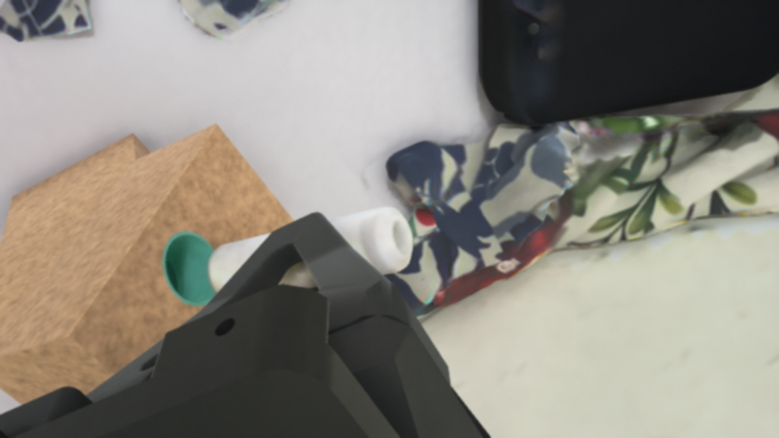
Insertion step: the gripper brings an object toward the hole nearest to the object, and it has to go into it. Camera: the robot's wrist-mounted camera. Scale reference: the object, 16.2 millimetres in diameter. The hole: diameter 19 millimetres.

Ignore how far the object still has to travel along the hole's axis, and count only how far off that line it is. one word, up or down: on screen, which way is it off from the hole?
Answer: down

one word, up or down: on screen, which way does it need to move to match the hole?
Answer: up

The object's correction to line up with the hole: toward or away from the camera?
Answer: Toward

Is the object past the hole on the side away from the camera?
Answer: Yes

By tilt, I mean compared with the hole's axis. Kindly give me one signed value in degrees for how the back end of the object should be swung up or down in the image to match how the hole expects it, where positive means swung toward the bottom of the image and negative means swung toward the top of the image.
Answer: -4°

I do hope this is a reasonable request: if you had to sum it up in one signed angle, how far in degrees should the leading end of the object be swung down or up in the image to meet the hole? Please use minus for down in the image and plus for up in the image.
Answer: -4°
